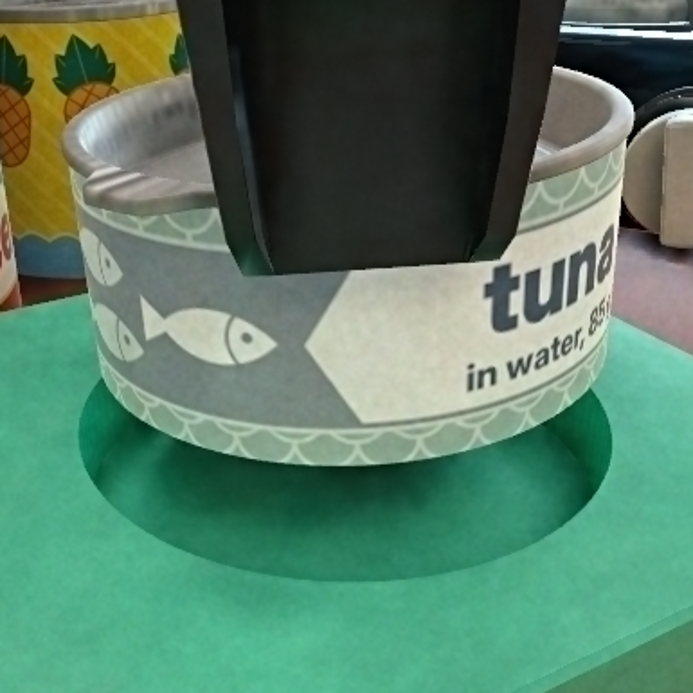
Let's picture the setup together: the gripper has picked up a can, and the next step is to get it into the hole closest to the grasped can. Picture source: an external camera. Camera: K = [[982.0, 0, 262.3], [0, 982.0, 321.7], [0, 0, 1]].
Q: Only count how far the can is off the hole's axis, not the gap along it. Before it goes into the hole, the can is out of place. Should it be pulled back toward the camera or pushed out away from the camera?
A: Pulled back
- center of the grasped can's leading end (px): (346, 329)
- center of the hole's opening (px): (339, 406)
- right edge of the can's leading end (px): (599, 323)
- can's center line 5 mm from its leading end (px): (345, 295)
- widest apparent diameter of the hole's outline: 533 px
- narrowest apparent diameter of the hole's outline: 283 px
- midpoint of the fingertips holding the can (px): (358, 244)
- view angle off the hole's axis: 59°
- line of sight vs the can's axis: 64°
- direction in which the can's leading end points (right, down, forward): [0.07, 0.90, 0.43]
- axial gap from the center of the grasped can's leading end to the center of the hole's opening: 8 mm
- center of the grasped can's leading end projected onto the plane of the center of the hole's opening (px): (345, 378)
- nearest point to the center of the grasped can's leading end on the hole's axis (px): (340, 355)
